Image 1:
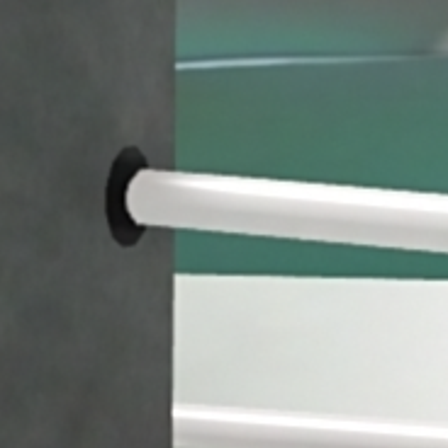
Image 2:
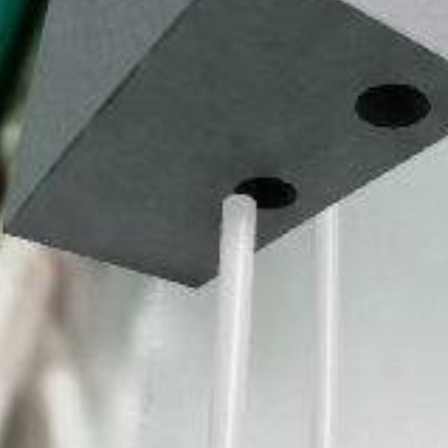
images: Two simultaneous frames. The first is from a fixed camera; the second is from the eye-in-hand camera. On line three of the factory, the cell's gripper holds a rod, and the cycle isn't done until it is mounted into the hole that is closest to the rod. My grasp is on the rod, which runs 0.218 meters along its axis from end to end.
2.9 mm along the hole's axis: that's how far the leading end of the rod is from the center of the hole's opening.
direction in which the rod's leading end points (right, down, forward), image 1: [-0.97, -0.08, 0.22]
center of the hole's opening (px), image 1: [129, 196]
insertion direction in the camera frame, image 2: [0.08, -0.96, 0.26]
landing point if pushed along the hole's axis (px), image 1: [105, 194]
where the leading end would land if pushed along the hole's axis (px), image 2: [241, 182]
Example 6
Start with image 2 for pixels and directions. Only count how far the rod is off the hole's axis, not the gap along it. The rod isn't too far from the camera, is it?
No, it isn't.
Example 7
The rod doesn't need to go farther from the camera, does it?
Yes, it does.
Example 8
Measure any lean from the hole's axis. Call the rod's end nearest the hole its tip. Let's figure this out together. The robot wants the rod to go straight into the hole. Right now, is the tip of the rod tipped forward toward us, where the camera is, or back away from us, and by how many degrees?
Forward toward us, 3 degrees.
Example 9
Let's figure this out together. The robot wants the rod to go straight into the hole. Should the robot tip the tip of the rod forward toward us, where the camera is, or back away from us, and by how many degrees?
Back away from us, 3 degrees.
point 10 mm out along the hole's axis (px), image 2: [263, 255]
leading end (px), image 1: [135, 195]
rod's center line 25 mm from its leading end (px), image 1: [415, 221]
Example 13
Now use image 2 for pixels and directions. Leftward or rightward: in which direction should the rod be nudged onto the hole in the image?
Rightward
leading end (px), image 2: [239, 199]
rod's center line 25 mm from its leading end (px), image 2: [229, 371]
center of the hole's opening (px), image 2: [265, 193]
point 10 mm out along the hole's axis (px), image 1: [233, 200]
